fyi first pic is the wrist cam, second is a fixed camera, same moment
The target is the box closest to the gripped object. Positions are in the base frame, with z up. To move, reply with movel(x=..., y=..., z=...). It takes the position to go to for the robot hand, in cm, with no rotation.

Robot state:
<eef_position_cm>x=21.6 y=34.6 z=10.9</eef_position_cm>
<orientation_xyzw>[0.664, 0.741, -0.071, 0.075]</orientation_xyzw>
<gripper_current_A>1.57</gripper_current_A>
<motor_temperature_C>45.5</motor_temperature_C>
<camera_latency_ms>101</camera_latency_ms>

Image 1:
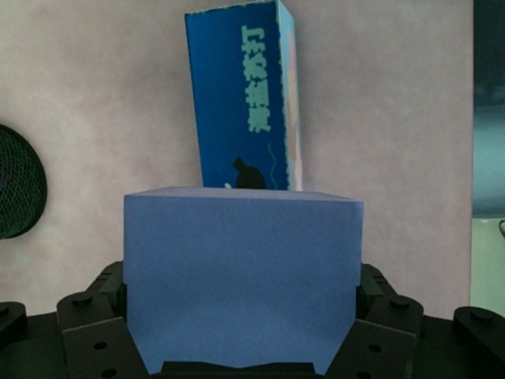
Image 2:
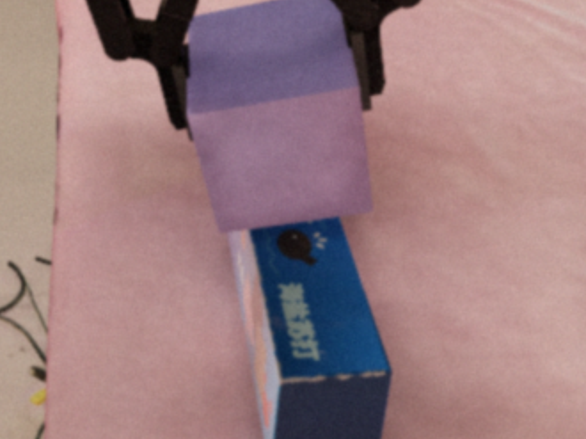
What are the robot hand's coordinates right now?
x=21.6 y=34.6 z=10.9

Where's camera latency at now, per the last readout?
101 ms
